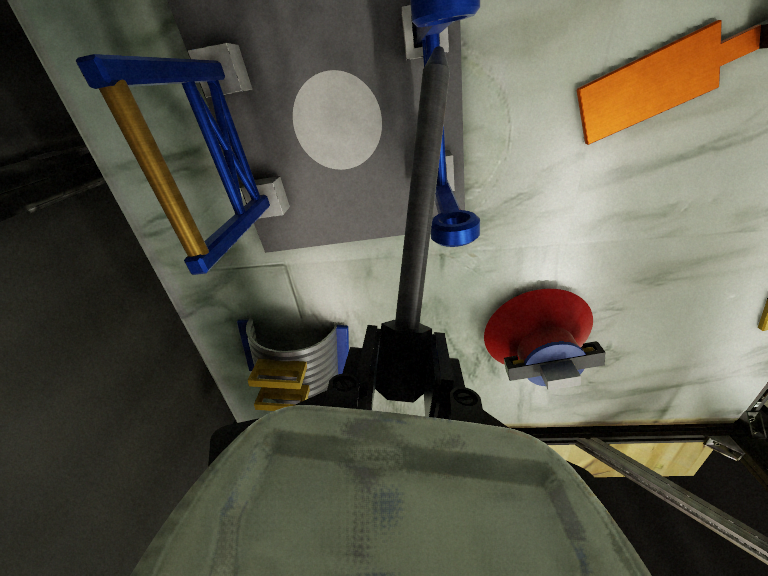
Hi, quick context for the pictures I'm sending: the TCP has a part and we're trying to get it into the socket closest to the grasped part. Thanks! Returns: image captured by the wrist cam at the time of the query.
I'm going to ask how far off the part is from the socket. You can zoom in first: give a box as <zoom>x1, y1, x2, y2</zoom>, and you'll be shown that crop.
<zoom>360, 0, 500, 140</zoom>
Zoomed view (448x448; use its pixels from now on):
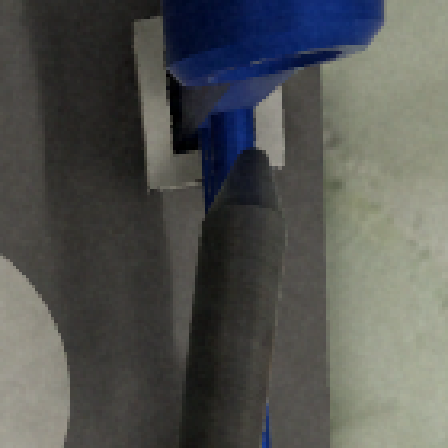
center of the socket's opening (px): [274, 66]
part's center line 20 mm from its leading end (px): [234, 310]
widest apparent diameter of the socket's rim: 130 px
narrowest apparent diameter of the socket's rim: 12 px
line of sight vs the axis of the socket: 86°
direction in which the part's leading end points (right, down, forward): [0.10, -0.99, -0.14]
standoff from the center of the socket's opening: 9.0 mm
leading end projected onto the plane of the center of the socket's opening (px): [248, 72]
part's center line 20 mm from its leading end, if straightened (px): [261, 320]
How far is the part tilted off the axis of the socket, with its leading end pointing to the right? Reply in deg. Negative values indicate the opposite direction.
10
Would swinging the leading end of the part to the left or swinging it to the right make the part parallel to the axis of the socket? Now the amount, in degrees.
10° left
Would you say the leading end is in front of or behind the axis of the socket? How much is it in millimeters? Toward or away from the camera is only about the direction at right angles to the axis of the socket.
Hard to tell from this view: probably between 5.0 mm in front and 13.0 mm behind. I'd look again from closer, or from another side.
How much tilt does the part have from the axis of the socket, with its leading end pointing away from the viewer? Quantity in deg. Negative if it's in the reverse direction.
27
